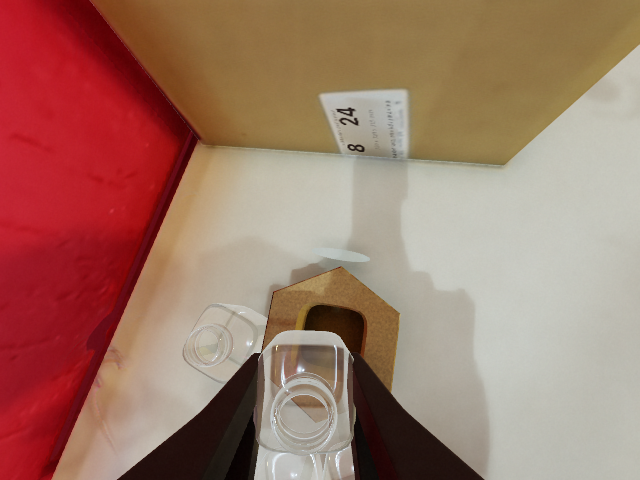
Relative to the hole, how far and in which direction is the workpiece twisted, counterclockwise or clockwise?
It's twisted 8° counterclockwise.
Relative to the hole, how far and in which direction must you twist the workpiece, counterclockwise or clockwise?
Twist it 8° clockwise.
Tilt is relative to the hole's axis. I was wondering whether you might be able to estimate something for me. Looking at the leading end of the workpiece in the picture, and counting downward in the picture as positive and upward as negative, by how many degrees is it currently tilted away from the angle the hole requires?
-4°
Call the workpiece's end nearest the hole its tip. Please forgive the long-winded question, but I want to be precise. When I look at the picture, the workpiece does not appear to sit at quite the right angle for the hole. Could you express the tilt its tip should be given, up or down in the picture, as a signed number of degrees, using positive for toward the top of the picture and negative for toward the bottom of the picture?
-4°
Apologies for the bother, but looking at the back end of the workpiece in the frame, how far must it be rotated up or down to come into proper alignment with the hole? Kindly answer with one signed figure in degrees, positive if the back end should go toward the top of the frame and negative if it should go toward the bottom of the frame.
+4°
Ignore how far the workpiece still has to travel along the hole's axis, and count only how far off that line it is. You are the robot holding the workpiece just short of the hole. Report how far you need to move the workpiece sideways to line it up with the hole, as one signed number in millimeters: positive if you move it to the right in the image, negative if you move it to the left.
+8.6 mm
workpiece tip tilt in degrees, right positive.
-6
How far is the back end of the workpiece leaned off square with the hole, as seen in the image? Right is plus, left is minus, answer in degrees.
6°
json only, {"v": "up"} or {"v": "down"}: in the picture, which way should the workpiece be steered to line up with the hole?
{"v": "up"}
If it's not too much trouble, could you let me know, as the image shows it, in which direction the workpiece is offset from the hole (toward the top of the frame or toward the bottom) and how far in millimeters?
Toward the bottom of the frame, 9.8 mm
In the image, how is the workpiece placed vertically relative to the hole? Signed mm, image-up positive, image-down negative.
-9.8 mm
